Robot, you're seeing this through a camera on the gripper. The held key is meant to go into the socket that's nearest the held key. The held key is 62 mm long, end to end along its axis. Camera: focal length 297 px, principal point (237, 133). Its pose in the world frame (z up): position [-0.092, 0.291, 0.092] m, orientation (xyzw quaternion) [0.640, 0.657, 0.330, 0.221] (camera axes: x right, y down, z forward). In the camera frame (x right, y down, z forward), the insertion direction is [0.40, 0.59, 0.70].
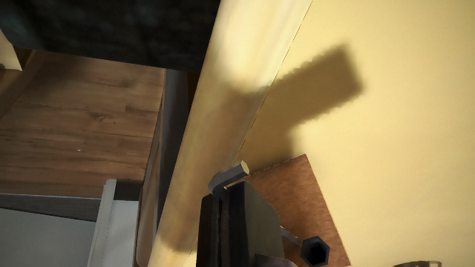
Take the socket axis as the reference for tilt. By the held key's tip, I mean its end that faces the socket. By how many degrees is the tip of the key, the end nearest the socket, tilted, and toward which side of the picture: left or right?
9° to the right
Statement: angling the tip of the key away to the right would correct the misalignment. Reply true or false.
false
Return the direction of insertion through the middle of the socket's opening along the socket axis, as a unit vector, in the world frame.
[0.88, 0.48, 0.00]
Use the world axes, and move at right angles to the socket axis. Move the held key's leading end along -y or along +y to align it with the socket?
+y
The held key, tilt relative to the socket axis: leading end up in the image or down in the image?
up
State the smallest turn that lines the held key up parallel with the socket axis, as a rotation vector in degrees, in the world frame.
[0, -1, -9]
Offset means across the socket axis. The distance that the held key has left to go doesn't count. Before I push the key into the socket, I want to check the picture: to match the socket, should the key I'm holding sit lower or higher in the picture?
lower
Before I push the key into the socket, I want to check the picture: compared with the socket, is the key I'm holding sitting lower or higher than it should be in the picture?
higher
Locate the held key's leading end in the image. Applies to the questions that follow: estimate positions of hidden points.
(296, 242)
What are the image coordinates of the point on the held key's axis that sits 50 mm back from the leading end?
(229, 198)
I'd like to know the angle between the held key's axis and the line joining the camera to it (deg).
27°
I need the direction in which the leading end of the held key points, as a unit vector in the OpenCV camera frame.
[0.54, 0.52, 0.66]
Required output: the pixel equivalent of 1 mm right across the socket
2.5
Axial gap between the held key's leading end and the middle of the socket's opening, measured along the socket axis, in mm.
1.6 mm
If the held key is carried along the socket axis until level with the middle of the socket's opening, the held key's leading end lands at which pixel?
(297, 244)
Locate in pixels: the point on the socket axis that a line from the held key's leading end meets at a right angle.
(313, 250)
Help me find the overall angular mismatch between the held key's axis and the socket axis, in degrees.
9°
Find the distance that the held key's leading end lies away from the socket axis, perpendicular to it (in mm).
7.7 mm
